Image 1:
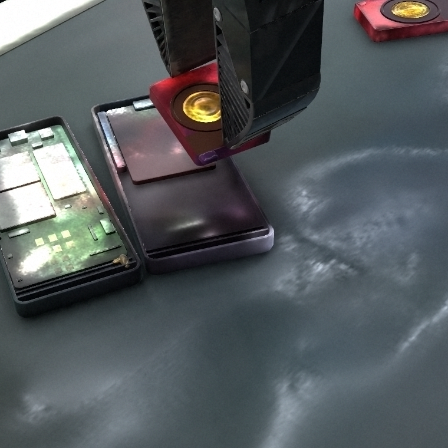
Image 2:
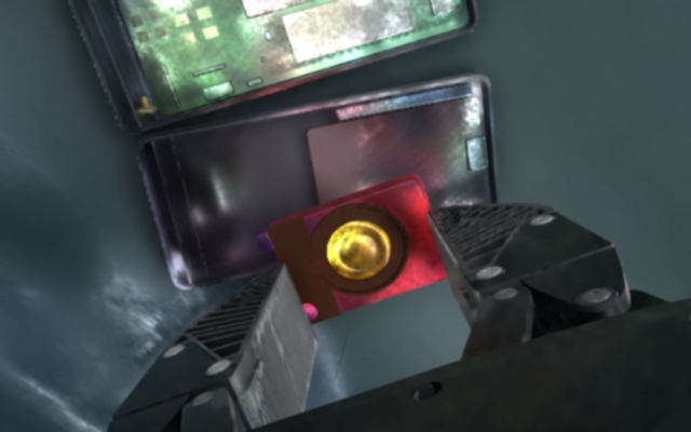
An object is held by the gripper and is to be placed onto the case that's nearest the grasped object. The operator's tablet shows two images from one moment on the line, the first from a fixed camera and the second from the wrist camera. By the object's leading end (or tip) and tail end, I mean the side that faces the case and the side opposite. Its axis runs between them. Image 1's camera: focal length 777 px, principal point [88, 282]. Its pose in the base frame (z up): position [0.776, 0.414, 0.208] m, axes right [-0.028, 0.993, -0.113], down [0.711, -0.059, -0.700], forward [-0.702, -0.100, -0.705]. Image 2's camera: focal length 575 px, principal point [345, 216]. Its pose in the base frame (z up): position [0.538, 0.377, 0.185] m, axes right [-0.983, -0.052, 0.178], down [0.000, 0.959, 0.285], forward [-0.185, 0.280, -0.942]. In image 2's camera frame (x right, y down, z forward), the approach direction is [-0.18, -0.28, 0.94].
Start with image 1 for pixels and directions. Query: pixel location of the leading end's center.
[207, 118]

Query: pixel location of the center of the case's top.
[172, 162]

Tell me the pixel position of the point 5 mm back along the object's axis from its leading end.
[208, 109]

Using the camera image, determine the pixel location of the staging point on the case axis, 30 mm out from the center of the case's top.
[169, 101]

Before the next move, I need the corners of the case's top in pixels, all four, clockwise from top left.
[88, 105], [192, 84], [278, 235], [146, 264]

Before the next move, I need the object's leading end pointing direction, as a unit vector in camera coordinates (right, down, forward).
[0.09, 0.58, 0.81]

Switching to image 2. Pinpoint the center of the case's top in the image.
[331, 183]

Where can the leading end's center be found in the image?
[359, 245]

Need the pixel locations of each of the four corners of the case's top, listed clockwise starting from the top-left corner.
[130, 139], [490, 70], [503, 220], [174, 294]

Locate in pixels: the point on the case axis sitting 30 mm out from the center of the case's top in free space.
[348, 209]

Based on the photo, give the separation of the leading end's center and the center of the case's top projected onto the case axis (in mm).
16 mm

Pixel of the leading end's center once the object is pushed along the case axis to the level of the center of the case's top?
[349, 229]

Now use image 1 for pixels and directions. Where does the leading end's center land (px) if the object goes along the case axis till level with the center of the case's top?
[208, 150]

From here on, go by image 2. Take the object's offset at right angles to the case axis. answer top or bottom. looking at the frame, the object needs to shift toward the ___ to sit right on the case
top

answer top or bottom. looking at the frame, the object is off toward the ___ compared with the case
bottom

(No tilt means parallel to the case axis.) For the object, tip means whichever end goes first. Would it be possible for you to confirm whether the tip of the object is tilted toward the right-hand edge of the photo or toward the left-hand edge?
It is tilted toward the right-hand edge.

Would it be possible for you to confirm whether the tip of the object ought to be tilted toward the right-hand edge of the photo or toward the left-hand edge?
It ought to be tilted toward the left-hand edge.

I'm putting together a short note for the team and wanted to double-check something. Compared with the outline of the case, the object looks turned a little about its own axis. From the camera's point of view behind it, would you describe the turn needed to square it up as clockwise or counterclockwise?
Clockwise

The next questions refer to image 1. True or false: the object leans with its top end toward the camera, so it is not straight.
True

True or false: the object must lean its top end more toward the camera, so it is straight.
False

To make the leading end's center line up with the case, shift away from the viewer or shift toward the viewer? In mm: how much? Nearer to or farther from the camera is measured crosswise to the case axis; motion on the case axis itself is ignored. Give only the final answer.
Toward, 7 mm
